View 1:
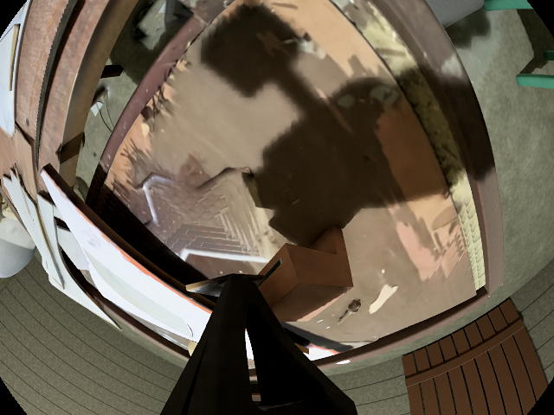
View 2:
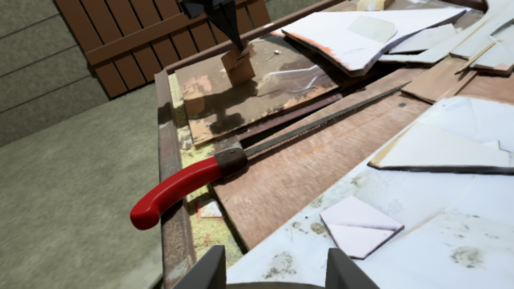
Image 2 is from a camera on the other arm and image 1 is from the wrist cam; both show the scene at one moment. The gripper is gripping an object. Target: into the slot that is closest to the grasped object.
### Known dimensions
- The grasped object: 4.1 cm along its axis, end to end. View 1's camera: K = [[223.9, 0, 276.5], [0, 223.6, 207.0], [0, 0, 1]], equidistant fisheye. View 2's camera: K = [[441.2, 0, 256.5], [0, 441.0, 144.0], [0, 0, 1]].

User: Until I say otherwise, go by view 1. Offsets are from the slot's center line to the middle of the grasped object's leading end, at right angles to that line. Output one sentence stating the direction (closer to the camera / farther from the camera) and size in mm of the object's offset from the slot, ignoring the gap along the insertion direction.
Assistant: The object is 3.5 mm farther from the camera.

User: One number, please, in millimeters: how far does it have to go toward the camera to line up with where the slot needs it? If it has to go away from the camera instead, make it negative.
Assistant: +3.5 mm

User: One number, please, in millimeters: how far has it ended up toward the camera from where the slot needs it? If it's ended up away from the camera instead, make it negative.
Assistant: -3.5 mm

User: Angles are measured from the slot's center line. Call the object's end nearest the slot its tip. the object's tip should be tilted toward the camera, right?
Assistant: yes

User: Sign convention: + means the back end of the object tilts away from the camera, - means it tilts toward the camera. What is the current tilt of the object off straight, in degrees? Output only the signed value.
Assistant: -5

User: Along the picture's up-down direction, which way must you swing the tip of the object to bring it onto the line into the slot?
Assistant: Downward

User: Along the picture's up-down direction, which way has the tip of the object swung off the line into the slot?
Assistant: Upward

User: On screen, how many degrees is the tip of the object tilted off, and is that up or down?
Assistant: 10°, up

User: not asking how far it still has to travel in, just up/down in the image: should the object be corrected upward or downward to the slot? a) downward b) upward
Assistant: b
